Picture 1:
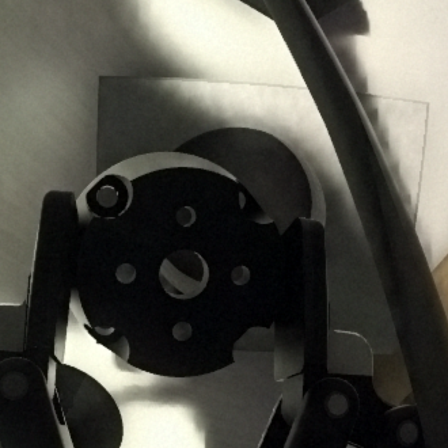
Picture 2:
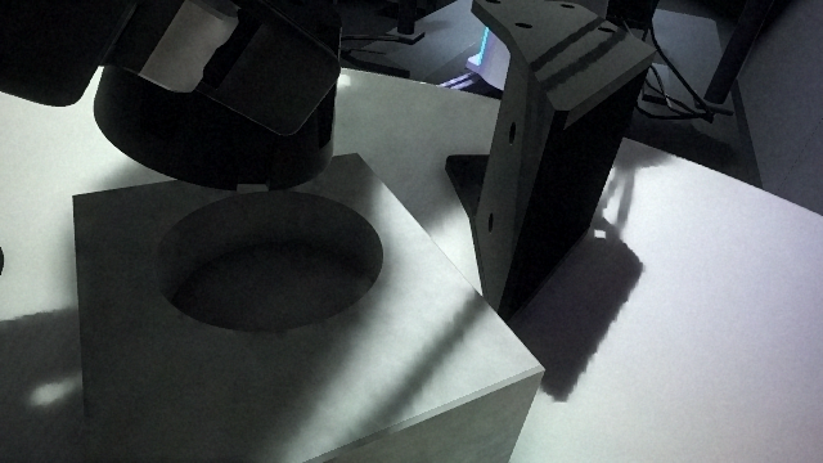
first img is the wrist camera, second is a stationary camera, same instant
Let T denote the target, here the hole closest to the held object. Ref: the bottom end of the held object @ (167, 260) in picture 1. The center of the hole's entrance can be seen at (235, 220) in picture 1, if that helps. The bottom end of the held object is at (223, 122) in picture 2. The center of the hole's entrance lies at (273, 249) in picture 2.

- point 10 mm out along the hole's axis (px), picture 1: (238, 227)
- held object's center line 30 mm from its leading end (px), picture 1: (180, 271)
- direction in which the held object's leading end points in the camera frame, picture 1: [-0.13, -0.09, 0.99]
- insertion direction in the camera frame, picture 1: [0.01, -0.29, 0.96]
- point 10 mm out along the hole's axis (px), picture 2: (271, 221)
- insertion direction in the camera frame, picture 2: [-0.11, 0.80, 0.59]
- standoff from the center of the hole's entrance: 30.5 mm
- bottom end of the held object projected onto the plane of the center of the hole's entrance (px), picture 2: (234, 212)
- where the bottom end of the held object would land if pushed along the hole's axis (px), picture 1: (170, 234)
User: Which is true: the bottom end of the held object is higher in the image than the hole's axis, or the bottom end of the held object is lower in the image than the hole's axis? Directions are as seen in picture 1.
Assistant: lower
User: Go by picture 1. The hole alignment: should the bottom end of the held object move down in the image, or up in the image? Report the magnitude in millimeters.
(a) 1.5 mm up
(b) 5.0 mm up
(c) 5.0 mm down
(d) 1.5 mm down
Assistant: b
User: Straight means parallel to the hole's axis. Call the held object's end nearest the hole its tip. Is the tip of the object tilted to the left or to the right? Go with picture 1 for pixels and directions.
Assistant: The tip is tilted to the left.
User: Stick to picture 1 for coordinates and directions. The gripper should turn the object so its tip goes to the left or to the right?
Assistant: So the tip goes to the right.
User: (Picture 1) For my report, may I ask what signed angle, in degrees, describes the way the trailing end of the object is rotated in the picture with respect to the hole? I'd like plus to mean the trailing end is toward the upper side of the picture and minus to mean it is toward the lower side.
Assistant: +12°
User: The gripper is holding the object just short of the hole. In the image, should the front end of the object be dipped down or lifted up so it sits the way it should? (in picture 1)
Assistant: up
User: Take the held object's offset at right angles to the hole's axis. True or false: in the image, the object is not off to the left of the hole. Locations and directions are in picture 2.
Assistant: False
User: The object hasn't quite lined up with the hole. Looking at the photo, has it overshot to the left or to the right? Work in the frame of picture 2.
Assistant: It has overshot to the left.
